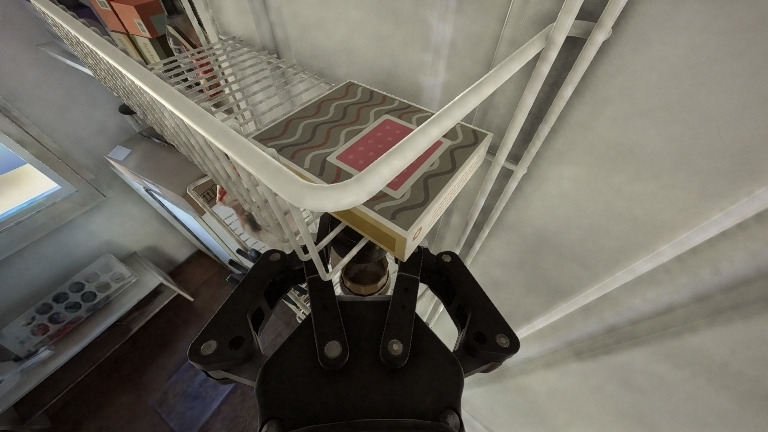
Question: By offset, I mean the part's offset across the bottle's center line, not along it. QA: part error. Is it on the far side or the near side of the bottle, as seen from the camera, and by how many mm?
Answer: Far side, 5 mm
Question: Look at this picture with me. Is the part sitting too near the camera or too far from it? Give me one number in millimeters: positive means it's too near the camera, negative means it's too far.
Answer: -5 mm
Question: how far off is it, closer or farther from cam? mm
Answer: farther, 5 mm
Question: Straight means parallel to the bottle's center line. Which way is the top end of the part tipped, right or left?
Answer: It's tipped right.
